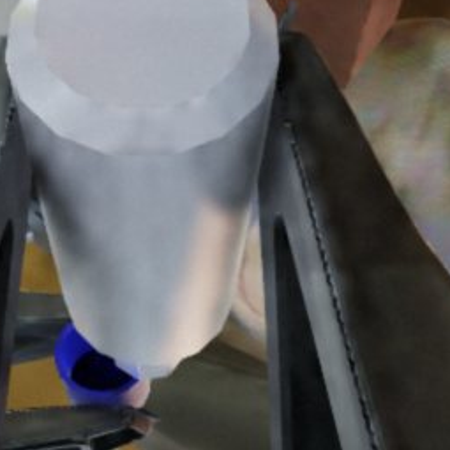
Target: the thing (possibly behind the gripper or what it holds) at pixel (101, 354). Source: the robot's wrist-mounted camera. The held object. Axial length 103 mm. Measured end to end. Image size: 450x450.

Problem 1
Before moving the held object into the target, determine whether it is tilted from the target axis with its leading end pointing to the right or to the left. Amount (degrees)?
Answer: Left, 0.1°
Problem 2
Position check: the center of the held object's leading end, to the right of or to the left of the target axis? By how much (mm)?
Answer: Right, 8.7 mm
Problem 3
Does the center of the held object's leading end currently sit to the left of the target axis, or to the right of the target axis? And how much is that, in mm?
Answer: Right, 8.7 mm
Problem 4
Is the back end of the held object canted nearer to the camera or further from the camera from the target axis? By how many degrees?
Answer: Nearer, 0.3°
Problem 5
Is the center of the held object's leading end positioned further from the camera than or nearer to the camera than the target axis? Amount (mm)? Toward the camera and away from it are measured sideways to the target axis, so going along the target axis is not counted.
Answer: Nearer, 1.1 mm
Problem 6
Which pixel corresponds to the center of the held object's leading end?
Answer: (148, 346)
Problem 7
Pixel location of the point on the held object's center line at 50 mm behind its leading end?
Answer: (144, 245)
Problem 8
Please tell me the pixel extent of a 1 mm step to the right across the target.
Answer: 5.3
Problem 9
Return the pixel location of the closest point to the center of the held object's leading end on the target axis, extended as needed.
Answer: (99, 346)
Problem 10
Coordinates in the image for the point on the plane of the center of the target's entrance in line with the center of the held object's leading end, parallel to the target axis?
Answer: (148, 354)
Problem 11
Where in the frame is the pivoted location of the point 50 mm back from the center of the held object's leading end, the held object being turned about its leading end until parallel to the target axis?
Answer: (143, 243)
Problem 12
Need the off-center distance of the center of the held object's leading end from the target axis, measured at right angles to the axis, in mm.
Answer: 8.8 mm
